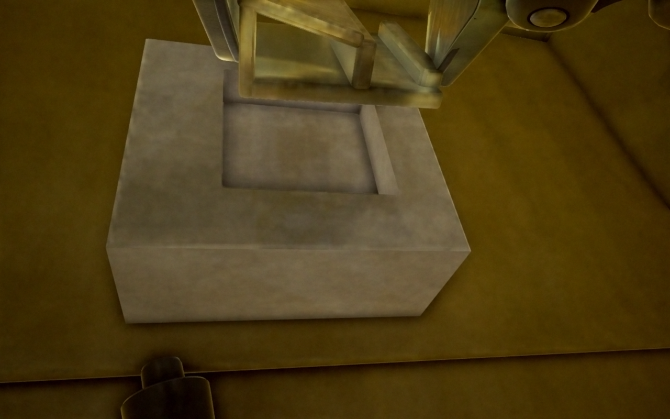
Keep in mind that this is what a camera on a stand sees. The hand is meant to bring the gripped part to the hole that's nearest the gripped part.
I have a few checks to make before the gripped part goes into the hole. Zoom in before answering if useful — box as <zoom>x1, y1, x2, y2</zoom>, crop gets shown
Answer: <zoom>100, 0, 510, 410</zoom>
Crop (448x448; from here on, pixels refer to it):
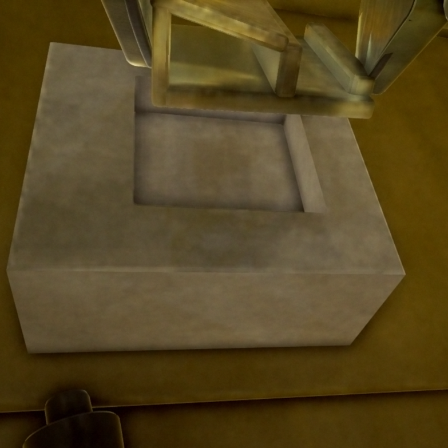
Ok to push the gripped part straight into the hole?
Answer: No. Swing the gripped part's tail end 7 degrees right and 15 degrees closer to the camera, pivoting on its bottom. Move the gripped part 1.9 mm left and 1.2 mm closer to the camera. Then push it straight in.
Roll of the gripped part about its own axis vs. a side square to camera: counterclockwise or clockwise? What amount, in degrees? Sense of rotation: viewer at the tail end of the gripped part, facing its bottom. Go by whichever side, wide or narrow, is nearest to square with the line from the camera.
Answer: 11 degrees counterclockwise
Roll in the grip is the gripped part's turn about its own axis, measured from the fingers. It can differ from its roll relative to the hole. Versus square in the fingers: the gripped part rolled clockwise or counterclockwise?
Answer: counterclockwise
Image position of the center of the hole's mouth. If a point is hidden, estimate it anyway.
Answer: (225,139)
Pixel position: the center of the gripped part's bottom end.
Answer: (249,74)
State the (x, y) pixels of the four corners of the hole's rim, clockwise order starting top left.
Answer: (134,75), (293,91), (328,213), (132,204)
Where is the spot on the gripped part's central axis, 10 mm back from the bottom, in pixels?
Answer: (255,27)
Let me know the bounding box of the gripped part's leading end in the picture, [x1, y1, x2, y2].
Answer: [151, 38, 372, 120]
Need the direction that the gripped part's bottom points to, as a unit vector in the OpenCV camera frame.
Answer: [-0.13, 0.81, 0.57]
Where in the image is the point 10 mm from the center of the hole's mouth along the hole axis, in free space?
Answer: (232,107)
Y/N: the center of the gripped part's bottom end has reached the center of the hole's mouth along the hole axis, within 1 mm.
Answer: no
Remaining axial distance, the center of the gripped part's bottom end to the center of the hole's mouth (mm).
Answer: 18.6 mm
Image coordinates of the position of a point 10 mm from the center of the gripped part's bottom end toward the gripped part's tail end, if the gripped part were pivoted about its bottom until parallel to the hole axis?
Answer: (259,33)
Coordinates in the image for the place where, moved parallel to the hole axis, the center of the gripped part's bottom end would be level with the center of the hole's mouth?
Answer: (233,138)
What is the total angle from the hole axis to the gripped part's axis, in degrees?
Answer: 16
